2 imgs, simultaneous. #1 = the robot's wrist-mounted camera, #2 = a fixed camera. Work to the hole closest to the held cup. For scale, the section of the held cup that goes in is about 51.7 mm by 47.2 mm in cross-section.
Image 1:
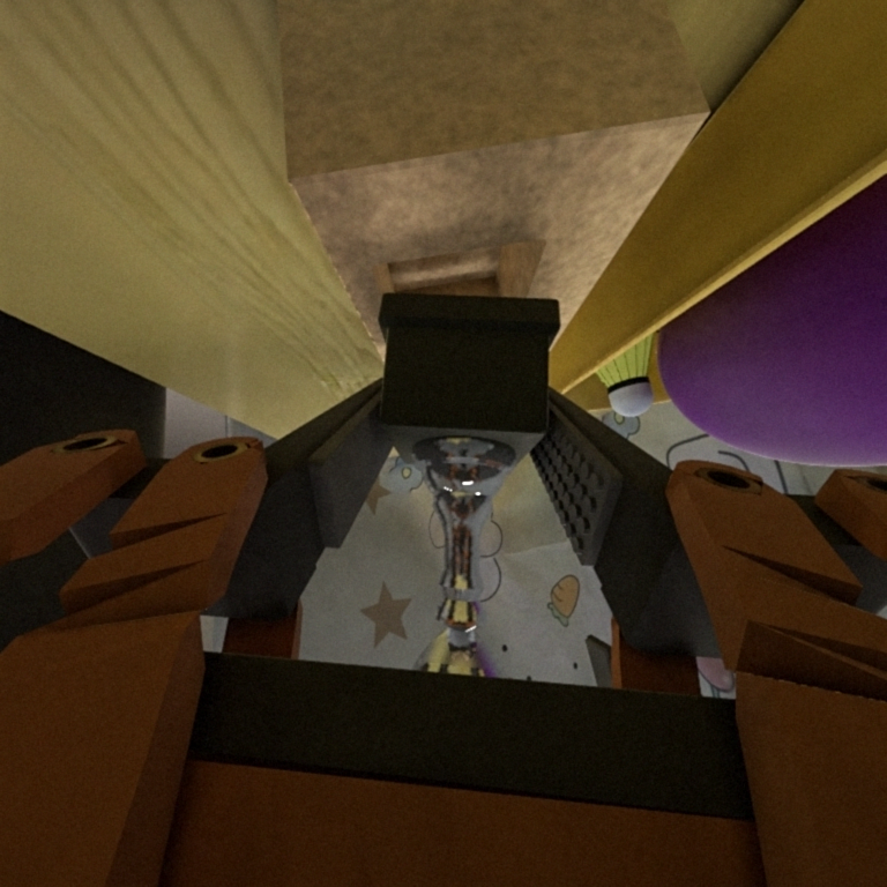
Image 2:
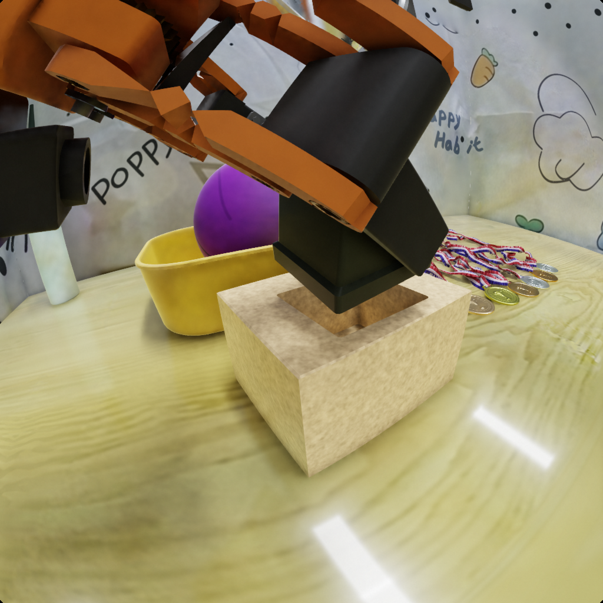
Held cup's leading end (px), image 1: (464, 355)
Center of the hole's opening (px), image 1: (457, 313)
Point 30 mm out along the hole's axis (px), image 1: (471, 392)
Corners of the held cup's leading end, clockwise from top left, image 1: (380, 292), (561, 298), (516, 394), (407, 388)
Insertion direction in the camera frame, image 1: [-0.15, -0.97, 0.18]
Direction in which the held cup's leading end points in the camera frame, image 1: [0.07, -0.95, 0.31]
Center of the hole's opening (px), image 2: (352, 295)
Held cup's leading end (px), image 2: (352, 261)
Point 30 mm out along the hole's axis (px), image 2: (351, 229)
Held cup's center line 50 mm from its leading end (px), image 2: (352, 142)
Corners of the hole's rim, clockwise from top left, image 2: (275, 294), (359, 269), (430, 297), (339, 338)
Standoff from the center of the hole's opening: 16.2 mm
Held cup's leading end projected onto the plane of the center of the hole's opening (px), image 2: (352, 295)
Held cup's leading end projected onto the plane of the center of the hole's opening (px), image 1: (457, 313)
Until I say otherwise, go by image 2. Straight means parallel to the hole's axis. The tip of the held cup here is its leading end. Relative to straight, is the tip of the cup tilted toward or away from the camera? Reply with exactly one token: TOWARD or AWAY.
AWAY
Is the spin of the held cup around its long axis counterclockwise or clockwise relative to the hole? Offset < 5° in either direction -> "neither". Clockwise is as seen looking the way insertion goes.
neither
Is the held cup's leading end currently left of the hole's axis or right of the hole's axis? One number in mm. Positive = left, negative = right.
0.0
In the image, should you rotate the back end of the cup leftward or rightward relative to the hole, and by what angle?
Leftward, 2°
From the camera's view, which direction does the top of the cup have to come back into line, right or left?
Left
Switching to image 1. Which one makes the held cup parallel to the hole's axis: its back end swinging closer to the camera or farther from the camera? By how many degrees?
Farther, 9°
